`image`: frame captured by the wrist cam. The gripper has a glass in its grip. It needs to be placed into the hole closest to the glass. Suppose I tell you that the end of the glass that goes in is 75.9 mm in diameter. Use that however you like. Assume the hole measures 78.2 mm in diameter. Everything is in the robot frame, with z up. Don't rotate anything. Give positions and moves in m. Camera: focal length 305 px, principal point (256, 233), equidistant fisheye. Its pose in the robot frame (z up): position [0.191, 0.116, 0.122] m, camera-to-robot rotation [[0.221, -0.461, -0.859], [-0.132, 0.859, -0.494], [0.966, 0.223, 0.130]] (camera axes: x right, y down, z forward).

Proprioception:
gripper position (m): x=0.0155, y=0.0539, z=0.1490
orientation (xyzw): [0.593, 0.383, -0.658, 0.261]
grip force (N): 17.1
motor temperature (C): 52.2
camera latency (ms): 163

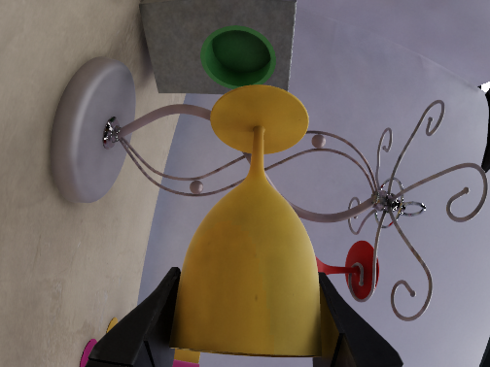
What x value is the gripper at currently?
0.0155 m
